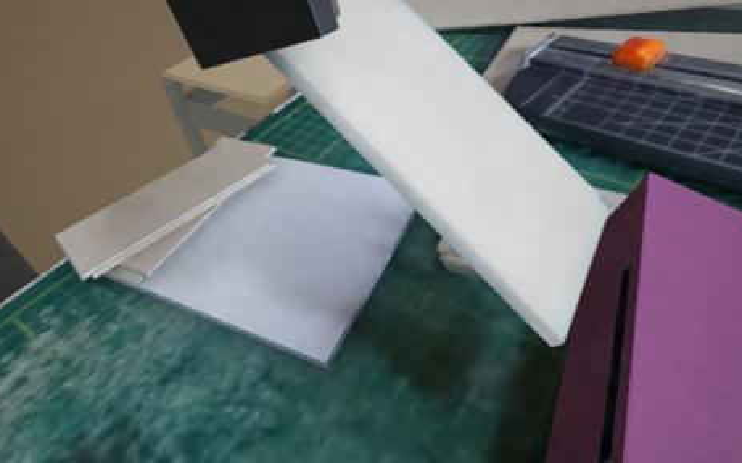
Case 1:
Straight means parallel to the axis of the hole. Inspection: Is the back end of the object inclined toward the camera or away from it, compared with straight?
The back end is inclined 10° toward the camera.
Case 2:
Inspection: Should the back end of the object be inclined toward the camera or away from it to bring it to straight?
The back end should be inclined 10° away from the camera.
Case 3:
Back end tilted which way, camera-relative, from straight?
Toward the camera.
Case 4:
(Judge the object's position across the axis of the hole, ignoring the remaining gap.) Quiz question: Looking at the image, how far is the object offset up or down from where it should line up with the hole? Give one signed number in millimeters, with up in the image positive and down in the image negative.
+11.1 mm
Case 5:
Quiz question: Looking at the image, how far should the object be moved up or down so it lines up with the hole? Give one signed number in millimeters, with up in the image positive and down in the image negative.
-11.1 mm
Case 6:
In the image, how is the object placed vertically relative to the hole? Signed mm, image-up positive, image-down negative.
+11.1 mm
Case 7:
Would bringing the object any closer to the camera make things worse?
Yes
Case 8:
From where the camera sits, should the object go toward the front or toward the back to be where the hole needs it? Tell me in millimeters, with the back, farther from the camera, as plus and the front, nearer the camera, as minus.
+2.0 mm
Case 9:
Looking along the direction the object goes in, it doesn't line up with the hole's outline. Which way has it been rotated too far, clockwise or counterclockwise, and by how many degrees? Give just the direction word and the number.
counterclockwise 3
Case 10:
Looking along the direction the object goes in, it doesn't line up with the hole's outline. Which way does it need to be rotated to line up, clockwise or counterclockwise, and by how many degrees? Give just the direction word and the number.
clockwise 3
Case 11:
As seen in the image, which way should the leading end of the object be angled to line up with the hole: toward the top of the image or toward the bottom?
top
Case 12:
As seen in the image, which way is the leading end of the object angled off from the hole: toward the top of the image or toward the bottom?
bottom
